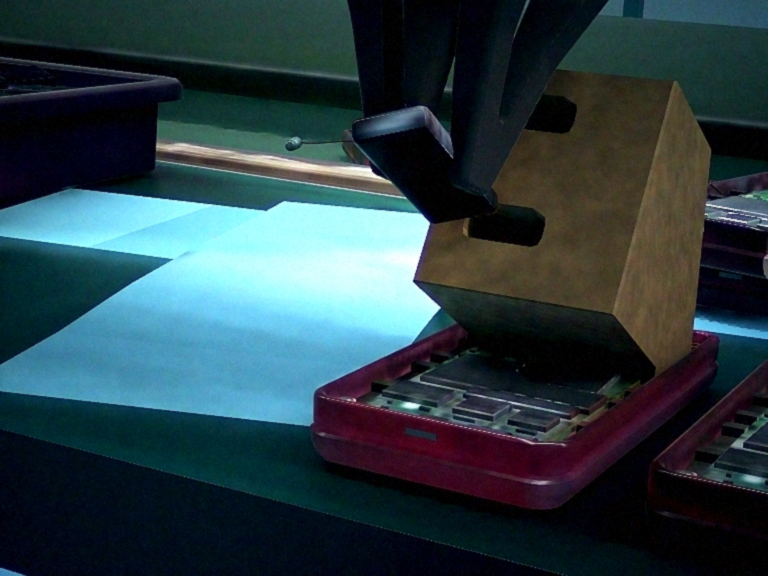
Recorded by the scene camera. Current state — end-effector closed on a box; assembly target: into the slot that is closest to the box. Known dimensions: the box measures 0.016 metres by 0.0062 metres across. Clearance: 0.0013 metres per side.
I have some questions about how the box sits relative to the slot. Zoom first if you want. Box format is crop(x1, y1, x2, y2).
crop(300, 40, 540, 280)
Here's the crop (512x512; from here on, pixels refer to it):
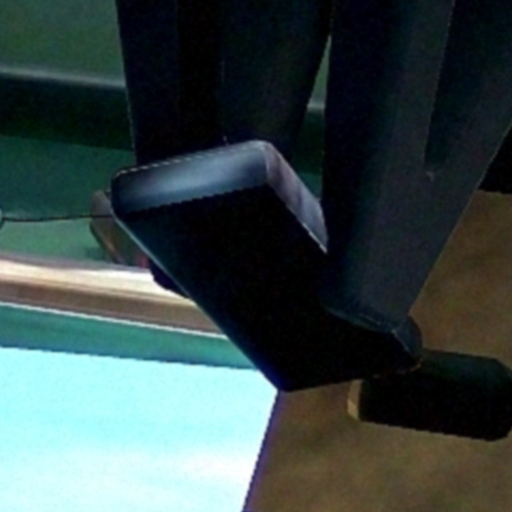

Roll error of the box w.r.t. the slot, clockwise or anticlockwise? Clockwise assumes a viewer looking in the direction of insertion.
anticlockwise

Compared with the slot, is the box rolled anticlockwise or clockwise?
anticlockwise

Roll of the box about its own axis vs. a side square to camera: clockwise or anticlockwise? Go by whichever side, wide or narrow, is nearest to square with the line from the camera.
clockwise

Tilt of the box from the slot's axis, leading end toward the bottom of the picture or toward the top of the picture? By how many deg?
0.7° up

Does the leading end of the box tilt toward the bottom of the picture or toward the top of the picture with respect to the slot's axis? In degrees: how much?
0.7° up

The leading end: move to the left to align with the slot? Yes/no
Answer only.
no

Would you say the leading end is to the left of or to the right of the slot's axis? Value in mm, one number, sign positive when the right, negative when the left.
-7.5

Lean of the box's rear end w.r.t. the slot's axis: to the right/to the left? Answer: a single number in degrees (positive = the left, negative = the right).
-0.8

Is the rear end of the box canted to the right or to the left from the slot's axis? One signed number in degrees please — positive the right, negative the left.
0.8

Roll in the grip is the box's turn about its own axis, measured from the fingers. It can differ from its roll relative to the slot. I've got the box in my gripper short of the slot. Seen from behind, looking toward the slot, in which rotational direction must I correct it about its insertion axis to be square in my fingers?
Clockwise

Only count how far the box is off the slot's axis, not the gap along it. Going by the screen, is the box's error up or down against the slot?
The error is up on the screen.

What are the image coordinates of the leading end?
(351, 362)

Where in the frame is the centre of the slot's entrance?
(435, 391)

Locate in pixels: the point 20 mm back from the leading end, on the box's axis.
(284, 286)

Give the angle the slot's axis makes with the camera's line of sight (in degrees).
28.7

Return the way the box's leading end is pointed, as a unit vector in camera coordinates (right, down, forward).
[0.37, 0.32, 0.87]

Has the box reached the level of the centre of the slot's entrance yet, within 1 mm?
no

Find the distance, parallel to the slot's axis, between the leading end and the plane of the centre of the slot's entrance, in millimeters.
4.1 mm

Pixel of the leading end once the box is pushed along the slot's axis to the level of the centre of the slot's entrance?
(365, 377)

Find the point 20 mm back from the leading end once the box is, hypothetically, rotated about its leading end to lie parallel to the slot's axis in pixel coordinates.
(282, 284)
